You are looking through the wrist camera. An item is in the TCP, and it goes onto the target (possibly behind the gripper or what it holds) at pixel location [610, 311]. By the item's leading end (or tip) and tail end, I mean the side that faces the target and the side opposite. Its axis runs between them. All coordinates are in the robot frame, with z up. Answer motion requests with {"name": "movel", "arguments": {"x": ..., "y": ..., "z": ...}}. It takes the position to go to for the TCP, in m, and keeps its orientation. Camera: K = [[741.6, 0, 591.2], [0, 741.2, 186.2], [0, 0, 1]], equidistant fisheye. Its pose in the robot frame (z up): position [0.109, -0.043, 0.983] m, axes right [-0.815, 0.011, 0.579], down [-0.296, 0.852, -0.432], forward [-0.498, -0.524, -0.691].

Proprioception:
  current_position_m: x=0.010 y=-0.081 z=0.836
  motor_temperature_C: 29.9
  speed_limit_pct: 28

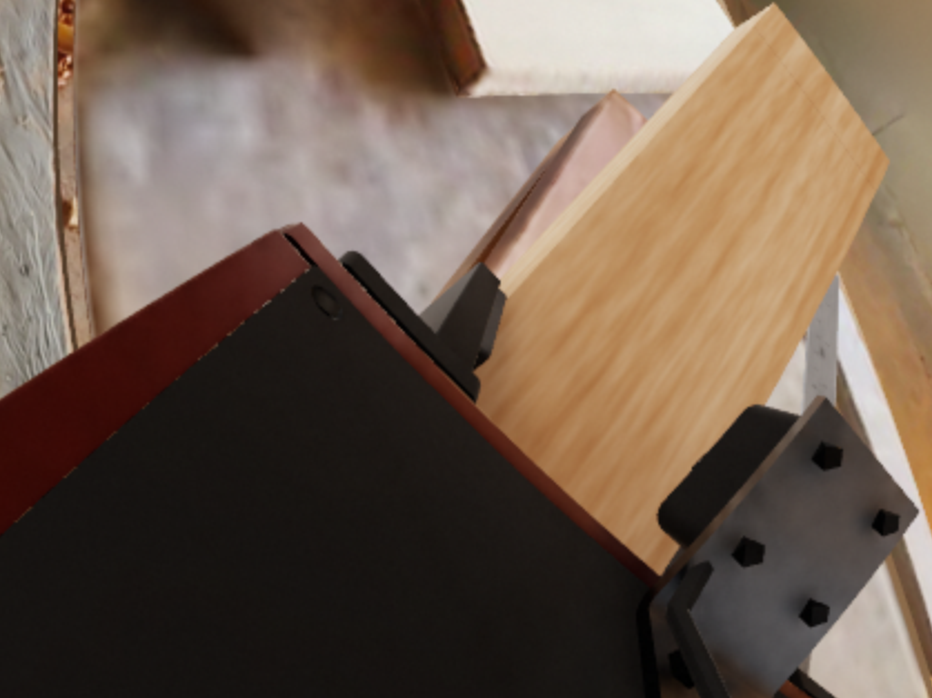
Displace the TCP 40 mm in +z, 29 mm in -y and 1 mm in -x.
{"name": "movel", "arguments": {"x": 0.009, "y": -0.110, "z": 0.876}}
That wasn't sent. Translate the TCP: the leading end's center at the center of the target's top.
{"name": "movel", "arguments": {"x": 0.009, "y": -0.081, "z": 0.807}}
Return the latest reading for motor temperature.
29.9 C
